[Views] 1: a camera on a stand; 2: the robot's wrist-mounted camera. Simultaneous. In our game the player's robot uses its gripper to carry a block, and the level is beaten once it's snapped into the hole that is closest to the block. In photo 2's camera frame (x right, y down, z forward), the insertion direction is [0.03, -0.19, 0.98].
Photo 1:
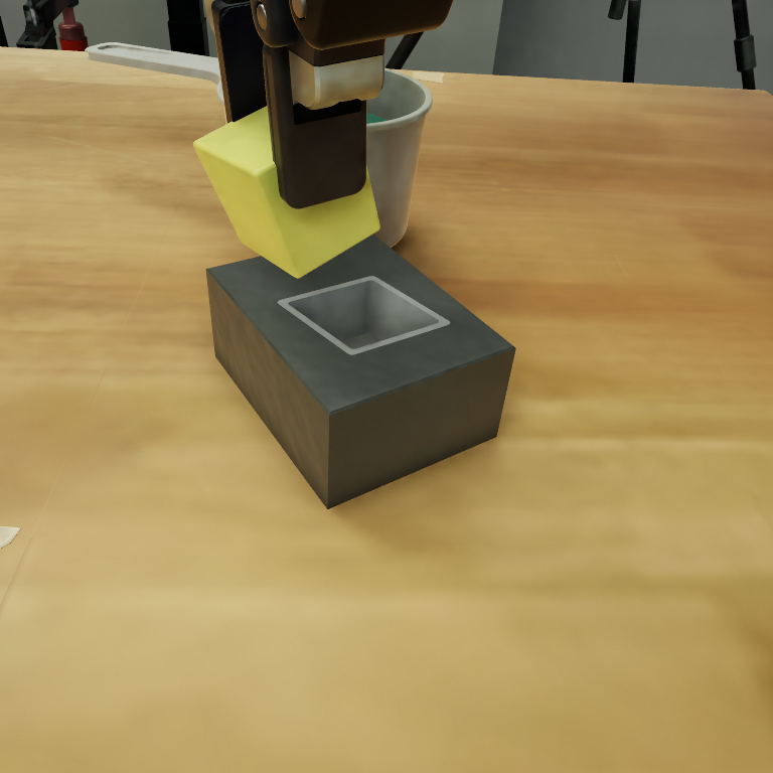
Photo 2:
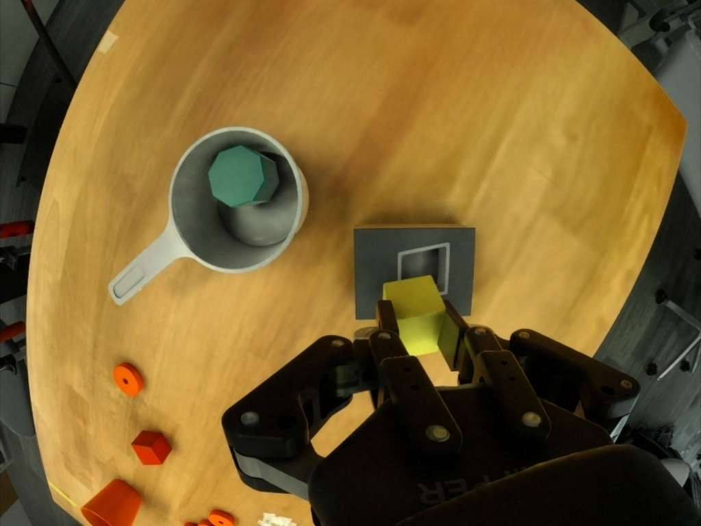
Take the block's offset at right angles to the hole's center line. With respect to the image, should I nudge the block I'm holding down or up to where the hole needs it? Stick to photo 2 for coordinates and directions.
up

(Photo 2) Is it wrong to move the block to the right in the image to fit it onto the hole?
No

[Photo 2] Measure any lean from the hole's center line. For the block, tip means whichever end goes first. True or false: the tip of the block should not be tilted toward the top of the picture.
True

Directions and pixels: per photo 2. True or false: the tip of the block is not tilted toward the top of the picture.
False
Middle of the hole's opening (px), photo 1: (363, 312)
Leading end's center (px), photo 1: (310, 236)
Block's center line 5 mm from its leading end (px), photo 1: (304, 222)
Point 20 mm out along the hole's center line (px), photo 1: (366, 251)
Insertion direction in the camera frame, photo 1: [-0.06, 0.78, 0.63]
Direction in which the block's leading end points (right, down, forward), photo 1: [0.21, 0.62, 0.76]
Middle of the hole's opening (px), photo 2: (423, 273)
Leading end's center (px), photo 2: (405, 298)
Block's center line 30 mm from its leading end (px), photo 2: (413, 332)
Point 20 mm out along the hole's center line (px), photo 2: (430, 281)
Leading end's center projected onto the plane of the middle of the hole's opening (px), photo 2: (401, 289)
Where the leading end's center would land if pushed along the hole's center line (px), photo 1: (310, 297)
